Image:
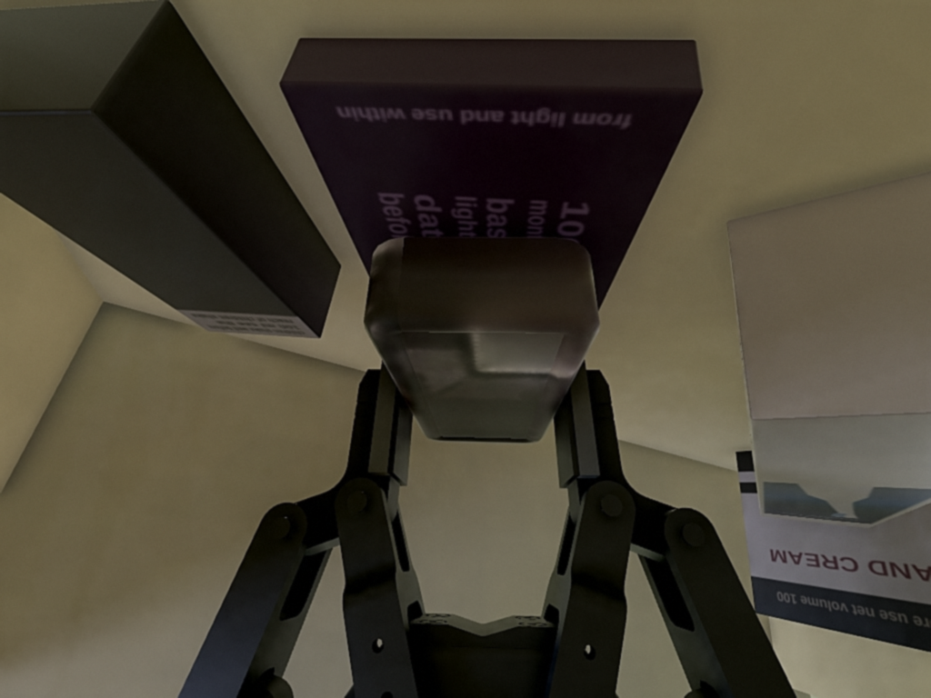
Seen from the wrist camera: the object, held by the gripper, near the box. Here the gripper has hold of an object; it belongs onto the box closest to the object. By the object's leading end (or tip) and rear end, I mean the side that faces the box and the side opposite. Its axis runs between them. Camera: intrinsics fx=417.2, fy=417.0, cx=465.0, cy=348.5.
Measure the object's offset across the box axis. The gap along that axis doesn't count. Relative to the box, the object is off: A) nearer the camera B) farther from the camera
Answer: B
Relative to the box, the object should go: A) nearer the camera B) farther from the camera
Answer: A
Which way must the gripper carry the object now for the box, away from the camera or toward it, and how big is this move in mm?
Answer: Toward the camera, 7 mm.
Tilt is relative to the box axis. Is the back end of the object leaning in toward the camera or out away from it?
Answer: toward
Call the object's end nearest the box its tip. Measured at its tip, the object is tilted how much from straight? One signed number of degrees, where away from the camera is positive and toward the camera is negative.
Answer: +2°
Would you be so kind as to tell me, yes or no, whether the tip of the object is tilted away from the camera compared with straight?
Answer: Yes
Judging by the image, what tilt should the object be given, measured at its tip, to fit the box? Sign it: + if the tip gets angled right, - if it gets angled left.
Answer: 5°
